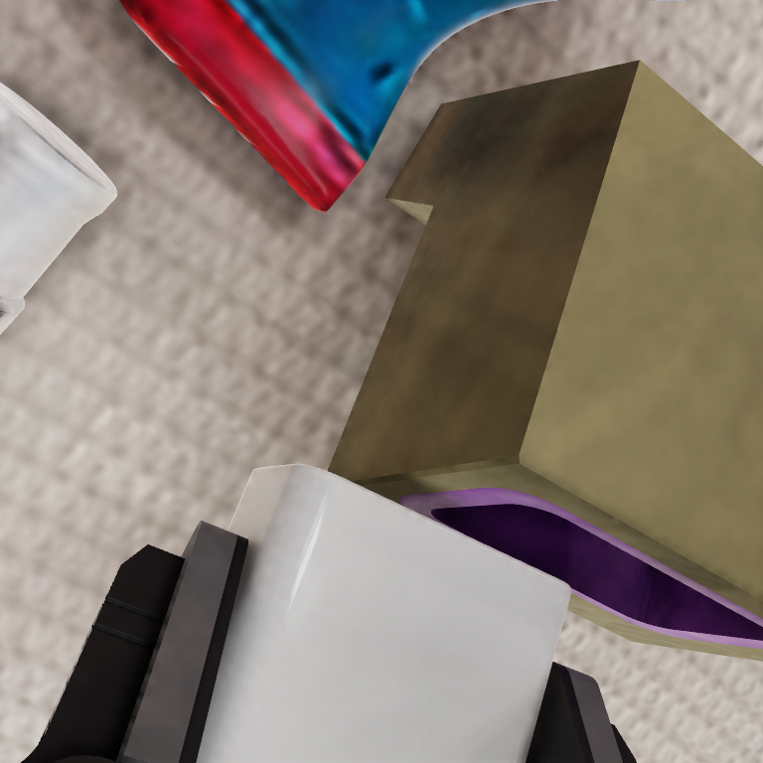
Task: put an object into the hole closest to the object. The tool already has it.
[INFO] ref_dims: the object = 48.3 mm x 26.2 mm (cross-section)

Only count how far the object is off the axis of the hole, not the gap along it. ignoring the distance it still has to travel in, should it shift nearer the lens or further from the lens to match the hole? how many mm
further from the lens, 4 mm
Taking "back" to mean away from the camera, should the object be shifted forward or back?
back
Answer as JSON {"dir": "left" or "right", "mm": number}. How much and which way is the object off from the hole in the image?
{"dir": "left", "mm": 29}
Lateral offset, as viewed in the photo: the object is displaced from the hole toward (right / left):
Left
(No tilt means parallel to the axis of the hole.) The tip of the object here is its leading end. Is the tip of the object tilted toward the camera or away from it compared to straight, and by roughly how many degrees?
Toward the camera, 3°
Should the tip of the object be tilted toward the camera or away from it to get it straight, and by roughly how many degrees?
Away from the camera, 3°
